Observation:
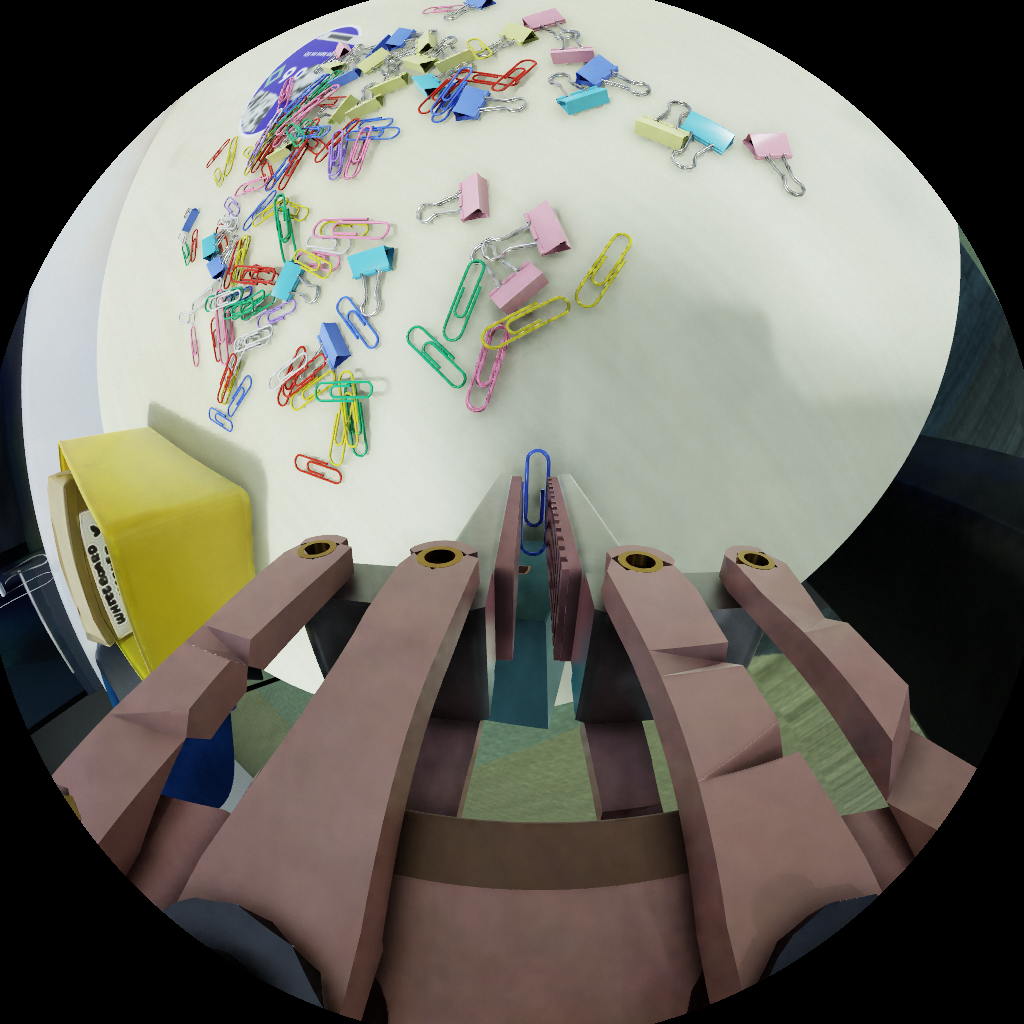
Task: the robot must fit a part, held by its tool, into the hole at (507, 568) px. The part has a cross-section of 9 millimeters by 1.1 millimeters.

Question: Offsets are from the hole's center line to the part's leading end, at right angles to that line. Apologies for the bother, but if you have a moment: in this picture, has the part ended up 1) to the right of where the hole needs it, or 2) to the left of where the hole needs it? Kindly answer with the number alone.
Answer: 1

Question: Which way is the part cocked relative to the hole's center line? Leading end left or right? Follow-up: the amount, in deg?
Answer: 4.5° left

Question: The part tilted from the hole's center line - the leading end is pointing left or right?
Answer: left

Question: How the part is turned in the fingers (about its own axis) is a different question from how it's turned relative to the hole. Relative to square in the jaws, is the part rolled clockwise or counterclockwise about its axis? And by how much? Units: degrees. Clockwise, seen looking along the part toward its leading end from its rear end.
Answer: 2.8° clockwise

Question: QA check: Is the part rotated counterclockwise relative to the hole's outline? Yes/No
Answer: Yes

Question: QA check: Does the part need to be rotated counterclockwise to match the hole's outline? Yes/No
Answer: No
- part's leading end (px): (532, 555)
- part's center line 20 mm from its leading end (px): (534, 493)
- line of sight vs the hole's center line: 65.9°
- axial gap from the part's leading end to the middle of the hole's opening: 4.1 mm
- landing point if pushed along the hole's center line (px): (533, 567)
